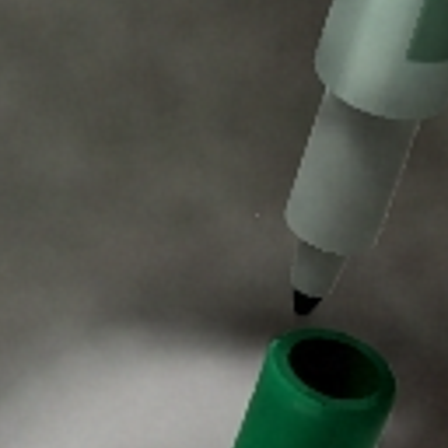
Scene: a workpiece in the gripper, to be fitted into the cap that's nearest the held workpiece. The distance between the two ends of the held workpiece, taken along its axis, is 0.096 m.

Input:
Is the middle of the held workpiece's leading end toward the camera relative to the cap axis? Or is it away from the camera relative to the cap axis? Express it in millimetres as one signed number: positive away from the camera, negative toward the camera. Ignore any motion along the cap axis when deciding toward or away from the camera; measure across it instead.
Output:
-1.3
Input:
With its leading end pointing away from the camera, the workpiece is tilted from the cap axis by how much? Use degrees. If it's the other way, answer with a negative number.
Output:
1
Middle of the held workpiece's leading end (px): (300,315)
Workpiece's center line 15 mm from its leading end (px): (356,152)
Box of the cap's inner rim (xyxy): [288, 337, 380, 400]
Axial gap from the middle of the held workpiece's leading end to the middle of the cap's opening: 4.3 mm
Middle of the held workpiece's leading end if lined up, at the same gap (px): (351,323)
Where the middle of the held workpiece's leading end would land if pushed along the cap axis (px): (283,360)
